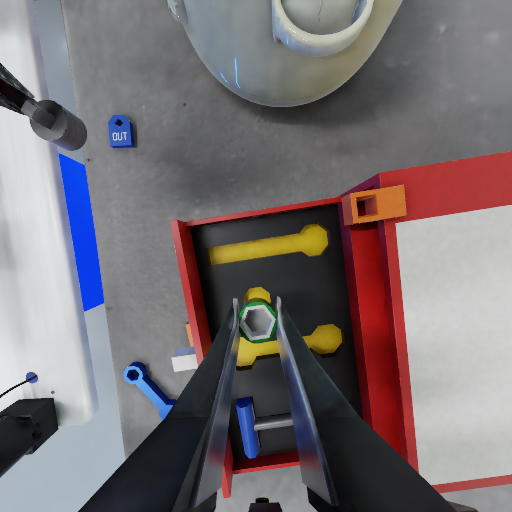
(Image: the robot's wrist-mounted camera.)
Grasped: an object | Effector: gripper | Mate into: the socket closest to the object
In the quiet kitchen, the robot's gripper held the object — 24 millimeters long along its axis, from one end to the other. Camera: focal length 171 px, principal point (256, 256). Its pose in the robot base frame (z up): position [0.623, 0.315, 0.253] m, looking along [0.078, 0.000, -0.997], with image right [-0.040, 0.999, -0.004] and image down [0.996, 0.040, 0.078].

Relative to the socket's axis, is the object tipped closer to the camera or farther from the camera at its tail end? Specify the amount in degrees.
Closer, 12.8°
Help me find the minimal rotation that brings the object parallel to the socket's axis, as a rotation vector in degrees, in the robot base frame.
[-1, 13, 0]
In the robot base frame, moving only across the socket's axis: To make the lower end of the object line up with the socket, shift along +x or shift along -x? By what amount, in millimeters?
+x, 3.7 mm
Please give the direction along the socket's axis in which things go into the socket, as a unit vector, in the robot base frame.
[0.00, 0.00, -1.00]
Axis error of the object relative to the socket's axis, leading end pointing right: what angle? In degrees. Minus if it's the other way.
-0.1
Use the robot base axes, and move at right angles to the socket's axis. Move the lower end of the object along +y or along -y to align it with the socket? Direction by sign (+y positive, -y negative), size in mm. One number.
0.2
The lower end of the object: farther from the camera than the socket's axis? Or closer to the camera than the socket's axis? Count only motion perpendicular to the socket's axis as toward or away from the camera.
Closer
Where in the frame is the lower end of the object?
(257, 313)
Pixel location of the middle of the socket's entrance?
(257, 300)
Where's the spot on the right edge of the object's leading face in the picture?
(273, 313)
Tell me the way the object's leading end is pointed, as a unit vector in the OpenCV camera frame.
[0.00, 0.14, 0.99]
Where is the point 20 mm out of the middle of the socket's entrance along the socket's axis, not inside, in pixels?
(257, 309)
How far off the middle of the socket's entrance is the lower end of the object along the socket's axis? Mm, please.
Can't tell exactly from this far: roughly 33 to 50 mm. A closer look would settle it.
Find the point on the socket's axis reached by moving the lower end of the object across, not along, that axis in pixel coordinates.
(257, 319)
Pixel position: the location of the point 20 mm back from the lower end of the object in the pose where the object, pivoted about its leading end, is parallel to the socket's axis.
(257, 328)
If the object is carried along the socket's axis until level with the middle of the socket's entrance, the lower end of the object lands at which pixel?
(257, 296)
